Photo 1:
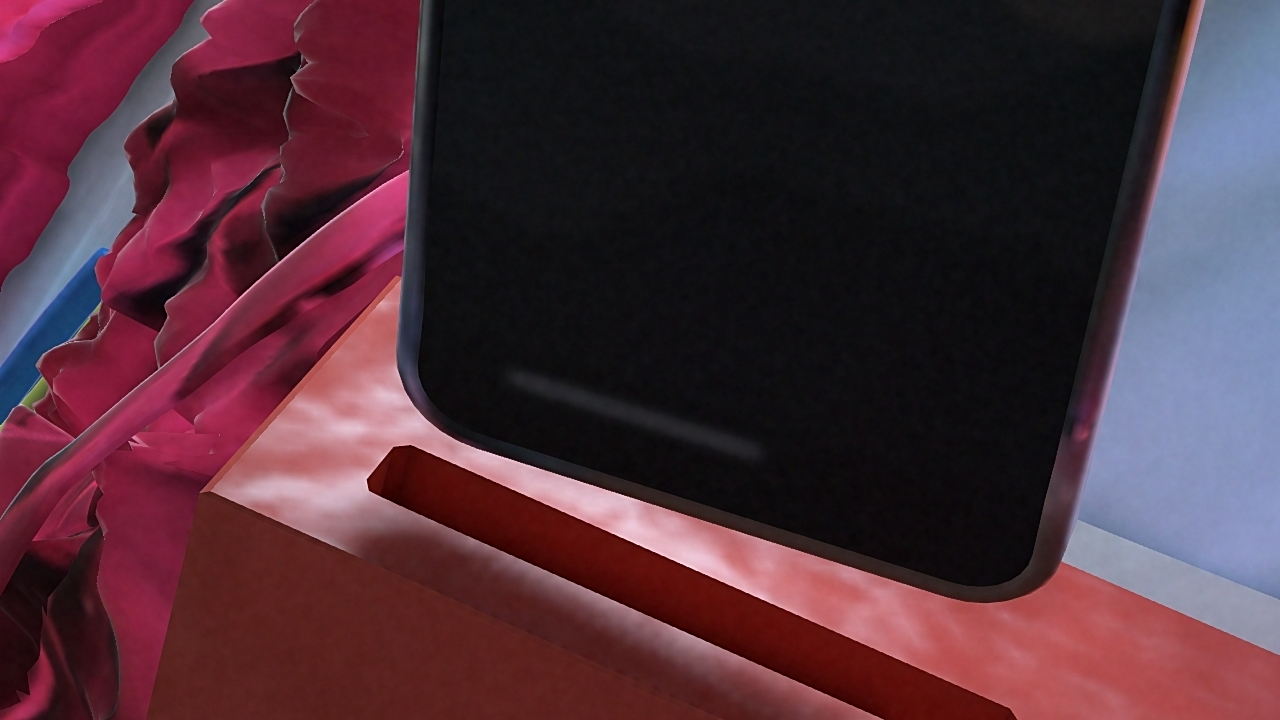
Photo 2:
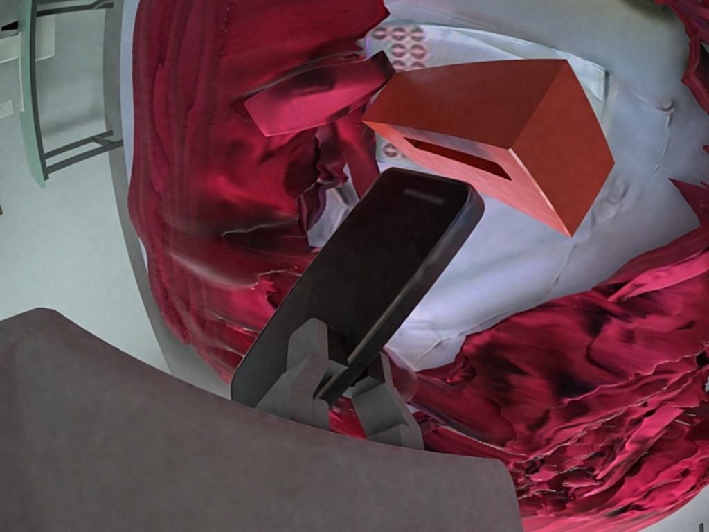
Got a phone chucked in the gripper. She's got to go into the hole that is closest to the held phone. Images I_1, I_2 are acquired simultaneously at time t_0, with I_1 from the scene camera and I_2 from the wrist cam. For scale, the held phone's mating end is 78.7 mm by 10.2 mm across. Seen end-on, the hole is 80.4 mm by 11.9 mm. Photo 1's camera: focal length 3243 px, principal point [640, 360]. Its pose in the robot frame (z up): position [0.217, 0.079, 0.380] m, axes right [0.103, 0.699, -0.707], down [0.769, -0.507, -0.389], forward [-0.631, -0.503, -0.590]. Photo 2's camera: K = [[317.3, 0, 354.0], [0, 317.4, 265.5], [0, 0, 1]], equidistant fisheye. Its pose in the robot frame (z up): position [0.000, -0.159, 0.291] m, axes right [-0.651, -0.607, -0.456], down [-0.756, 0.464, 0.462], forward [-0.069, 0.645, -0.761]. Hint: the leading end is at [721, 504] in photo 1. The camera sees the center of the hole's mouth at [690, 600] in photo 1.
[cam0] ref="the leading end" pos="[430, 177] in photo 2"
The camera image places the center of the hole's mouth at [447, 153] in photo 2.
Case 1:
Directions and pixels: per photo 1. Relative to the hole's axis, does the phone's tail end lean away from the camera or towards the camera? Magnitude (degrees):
towards, 5.5°

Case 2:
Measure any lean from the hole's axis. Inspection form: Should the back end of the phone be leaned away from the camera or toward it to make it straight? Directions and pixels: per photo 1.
The back end should be leaned 5.5° away from the camera.
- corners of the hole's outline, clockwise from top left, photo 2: [401, 136], [498, 163], [514, 182], [415, 148]
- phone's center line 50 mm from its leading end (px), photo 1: [782, 139]
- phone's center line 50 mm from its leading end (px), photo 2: [365, 263]

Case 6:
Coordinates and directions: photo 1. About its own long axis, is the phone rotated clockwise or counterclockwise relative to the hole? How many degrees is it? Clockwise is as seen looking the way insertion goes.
counterclockwise, 1.1°

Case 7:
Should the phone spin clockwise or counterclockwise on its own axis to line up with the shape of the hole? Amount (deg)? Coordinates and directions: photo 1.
clockwise, 1.1°
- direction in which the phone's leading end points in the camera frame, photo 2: [0.60, -0.79, -0.07]
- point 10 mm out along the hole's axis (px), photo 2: [435, 170]
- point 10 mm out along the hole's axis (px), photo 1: [713, 534]

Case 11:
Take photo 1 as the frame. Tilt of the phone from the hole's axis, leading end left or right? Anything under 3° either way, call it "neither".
right

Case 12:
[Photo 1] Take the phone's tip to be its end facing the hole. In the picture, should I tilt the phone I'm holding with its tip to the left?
Yes
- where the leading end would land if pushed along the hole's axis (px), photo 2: [447, 153]
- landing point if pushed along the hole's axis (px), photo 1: [688, 600]

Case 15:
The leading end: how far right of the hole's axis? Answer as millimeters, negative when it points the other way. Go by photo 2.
+0.1
